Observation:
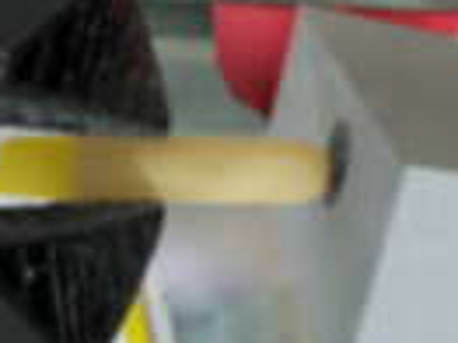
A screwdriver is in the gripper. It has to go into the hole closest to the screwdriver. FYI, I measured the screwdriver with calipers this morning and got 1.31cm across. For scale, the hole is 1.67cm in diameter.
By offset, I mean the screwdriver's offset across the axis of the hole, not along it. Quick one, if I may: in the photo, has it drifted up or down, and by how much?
Down, 2.3 mm
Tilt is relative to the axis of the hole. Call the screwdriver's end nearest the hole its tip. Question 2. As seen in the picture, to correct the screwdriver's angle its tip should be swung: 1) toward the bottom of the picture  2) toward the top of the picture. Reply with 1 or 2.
1
